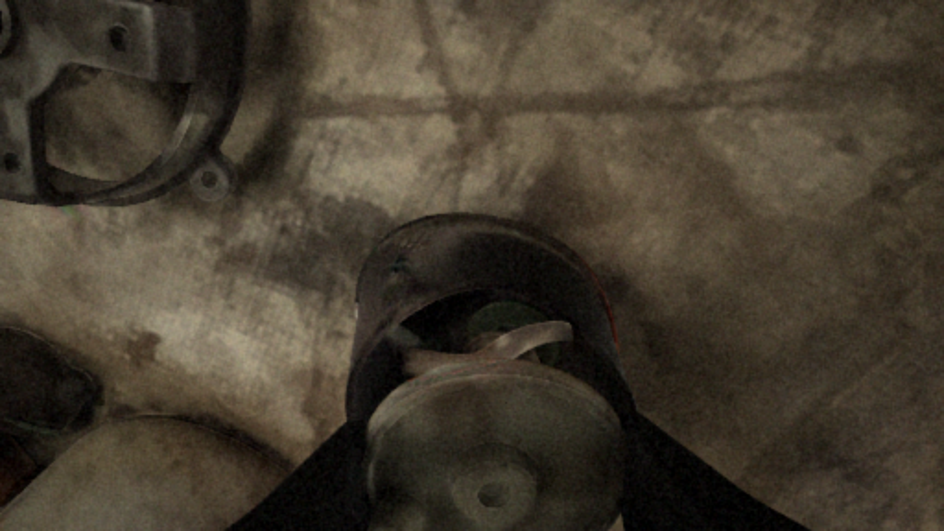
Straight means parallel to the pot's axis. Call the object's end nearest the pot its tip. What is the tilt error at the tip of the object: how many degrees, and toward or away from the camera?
6° away from the camera
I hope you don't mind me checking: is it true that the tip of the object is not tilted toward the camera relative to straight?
Yes
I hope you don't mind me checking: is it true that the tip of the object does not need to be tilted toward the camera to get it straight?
No
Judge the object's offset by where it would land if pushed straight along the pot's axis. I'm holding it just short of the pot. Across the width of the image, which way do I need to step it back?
To the left.
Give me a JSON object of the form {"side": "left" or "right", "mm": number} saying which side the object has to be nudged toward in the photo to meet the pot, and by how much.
{"side": "left", "mm": 2}
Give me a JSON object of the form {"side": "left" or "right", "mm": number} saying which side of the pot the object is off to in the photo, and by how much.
{"side": "right", "mm": 2}
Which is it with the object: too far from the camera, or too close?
Too close to the camera, 24 mm.
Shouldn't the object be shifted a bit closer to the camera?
No
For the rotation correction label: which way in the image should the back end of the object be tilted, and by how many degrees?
Left, 13°
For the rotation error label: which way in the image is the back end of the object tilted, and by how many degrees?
Right, 13°
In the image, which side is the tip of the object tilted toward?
Left
